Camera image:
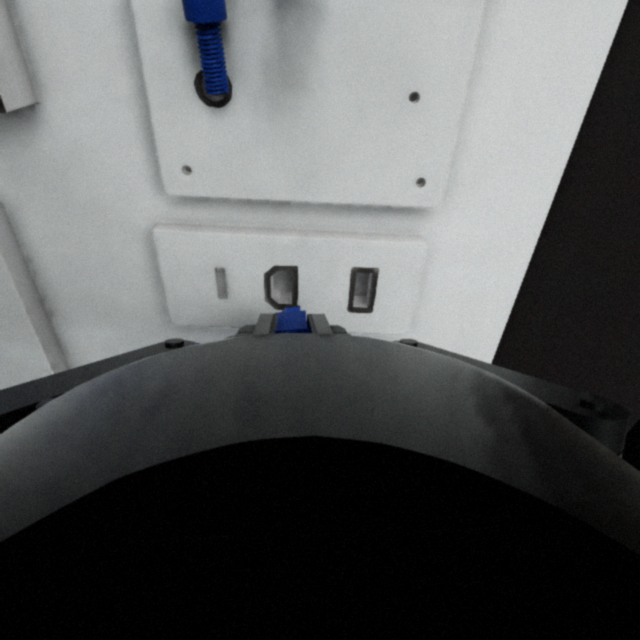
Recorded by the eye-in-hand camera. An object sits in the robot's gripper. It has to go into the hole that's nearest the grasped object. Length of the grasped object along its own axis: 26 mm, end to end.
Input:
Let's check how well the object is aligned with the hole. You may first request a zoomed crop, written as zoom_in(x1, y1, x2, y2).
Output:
zoom_in(230, 240, 350, 360)
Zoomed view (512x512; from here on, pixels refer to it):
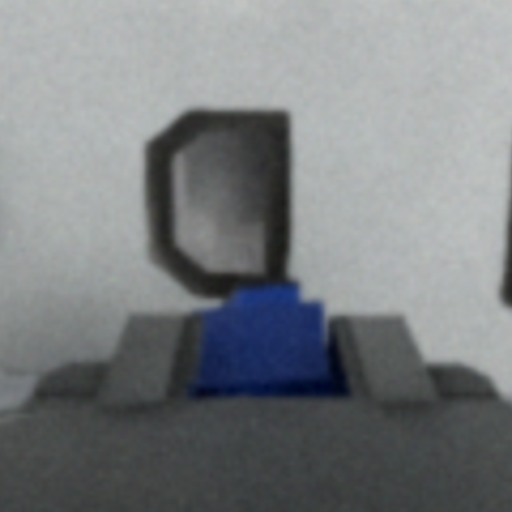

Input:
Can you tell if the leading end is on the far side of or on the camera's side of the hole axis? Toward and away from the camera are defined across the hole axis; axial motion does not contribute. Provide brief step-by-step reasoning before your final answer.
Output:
Leading end at [266, 357], hole at [219, 205]
Gap along the axis ≈ 21.0 mm
Pushed straight in, it lands at [279, 242]
Its miss has a component of 28.0 px away from the camera
Scale that way ≈ 7.81 px/mm
Offset = 28.0 / 7.81 = 3.6 mm
So: far side

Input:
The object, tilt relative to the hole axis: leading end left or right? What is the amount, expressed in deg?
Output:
left, 3 degrees

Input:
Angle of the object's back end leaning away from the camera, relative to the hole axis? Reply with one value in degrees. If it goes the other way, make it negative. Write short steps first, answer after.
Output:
If it were straight, the object would be seen about 37° from end-on
It's seen about 26° from end-on
Its back end leans 37 - 26 = 11° towards the camera, so its leading end points away from the camera
So: -11

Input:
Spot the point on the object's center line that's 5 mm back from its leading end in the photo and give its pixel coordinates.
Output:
[266, 380]

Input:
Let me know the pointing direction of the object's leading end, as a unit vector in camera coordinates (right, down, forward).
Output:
[-0.06, -0.43, 0.90]

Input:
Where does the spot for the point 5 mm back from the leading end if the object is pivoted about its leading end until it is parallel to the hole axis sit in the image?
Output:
[262, 388]
